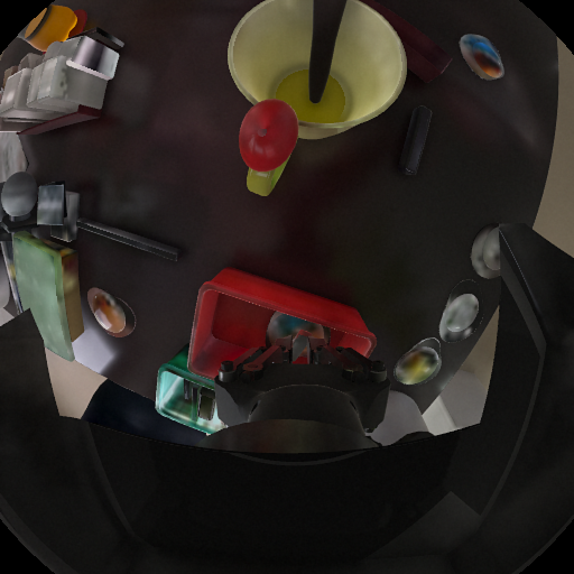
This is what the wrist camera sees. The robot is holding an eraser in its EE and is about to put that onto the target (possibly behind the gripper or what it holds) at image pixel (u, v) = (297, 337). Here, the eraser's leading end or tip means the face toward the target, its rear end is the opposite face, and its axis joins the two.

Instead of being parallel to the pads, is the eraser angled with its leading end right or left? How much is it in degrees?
Hard to tell from this view: somewhere between 8° left and 20° right. A closer look or another angle would help.
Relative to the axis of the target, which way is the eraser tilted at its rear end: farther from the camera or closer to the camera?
Farther
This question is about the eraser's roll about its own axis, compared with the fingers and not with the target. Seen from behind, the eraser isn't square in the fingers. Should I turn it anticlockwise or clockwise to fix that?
anticlockwise
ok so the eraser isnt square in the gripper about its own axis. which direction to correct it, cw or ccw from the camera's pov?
ccw
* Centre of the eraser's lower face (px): [297, 342]
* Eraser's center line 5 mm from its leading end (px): [297, 346]
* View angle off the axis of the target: 34°
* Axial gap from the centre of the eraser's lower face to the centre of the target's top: 8.8 mm
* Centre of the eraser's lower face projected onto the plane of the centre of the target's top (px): [297, 337]
